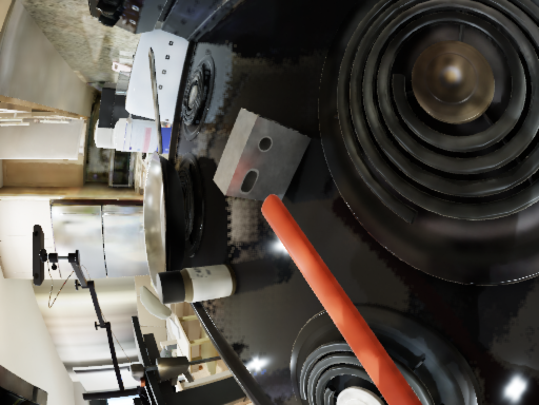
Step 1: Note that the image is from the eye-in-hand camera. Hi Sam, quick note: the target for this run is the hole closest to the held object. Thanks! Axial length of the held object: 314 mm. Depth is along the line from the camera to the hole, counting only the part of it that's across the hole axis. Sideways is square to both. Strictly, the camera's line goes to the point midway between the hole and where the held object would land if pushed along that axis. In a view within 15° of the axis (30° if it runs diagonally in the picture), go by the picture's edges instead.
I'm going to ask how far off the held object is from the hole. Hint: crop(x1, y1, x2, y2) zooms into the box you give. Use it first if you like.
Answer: crop(230, 130, 340, 240)
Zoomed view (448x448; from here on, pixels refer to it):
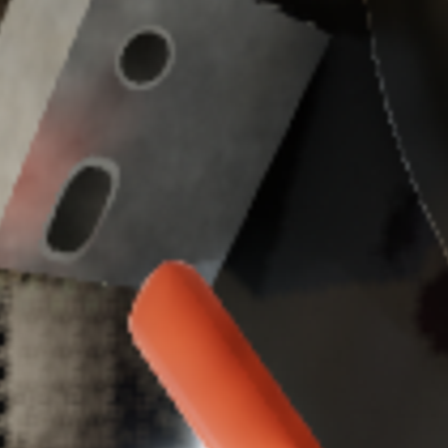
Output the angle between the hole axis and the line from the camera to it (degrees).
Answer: 39 degrees
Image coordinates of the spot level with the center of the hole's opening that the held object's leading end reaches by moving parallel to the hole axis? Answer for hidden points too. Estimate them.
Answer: (103, 236)
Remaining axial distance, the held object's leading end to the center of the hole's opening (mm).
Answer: 19.1 mm
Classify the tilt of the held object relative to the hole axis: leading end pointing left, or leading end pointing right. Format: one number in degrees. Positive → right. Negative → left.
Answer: 8
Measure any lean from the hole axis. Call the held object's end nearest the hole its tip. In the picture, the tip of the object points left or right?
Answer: right
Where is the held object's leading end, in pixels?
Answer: (152, 286)
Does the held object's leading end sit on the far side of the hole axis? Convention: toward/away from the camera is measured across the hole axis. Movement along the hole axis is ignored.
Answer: Yes
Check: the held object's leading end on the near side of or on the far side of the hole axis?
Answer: Far side
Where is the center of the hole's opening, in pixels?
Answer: (79, 210)
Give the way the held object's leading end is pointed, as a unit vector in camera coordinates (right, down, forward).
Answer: [-0.42, -0.61, 0.67]
